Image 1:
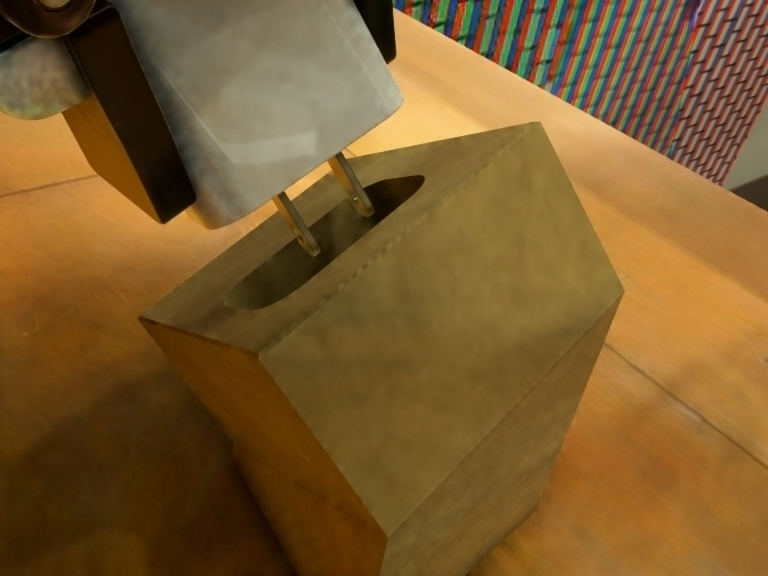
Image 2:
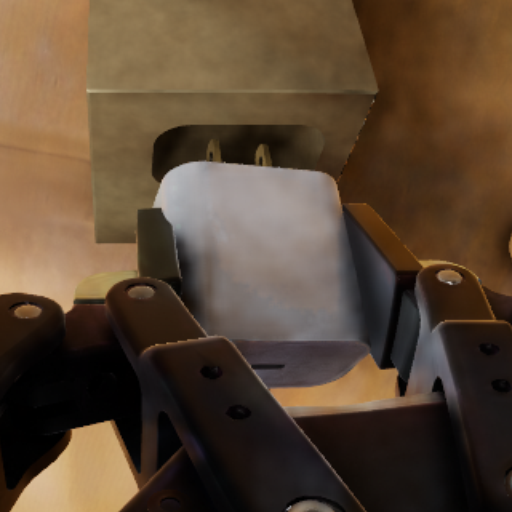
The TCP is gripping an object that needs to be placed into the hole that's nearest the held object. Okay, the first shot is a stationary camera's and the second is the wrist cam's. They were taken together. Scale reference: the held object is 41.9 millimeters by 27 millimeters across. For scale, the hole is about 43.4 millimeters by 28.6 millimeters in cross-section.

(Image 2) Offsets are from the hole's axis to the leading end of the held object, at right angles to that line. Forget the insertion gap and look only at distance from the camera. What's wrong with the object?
Too close to the camera.
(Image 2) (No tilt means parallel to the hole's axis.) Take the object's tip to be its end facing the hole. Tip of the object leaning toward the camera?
No
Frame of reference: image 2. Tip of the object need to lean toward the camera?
Yes
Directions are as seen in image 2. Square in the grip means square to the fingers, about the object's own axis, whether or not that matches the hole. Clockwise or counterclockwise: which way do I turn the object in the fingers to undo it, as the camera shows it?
counterclockwise
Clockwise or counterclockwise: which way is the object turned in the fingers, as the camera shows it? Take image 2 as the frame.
clockwise
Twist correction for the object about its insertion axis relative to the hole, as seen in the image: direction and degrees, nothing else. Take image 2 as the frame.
counterclockwise 9.3°
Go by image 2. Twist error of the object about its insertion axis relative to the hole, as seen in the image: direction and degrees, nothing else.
clockwise 9.3°
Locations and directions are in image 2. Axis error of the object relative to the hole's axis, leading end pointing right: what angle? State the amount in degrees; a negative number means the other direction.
-1.1
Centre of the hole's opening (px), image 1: (323, 239)
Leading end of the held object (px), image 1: (341, 233)
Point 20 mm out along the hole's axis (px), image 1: (266, 150)
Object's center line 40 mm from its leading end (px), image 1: (222, 38)
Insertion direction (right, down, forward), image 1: [0.50, 0.79, 0.34]
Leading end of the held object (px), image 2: (236, 145)
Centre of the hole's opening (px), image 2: (237, 158)
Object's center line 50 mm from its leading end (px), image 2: (261, 332)
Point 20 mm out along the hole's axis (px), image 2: (245, 227)
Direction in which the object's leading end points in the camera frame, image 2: [-0.02, -0.78, 0.62]
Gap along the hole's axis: 0.4 mm
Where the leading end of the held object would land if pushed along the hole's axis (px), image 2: (236, 144)
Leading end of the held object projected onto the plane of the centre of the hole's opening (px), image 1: (342, 235)
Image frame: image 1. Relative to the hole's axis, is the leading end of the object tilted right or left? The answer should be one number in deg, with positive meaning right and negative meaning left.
-1.0
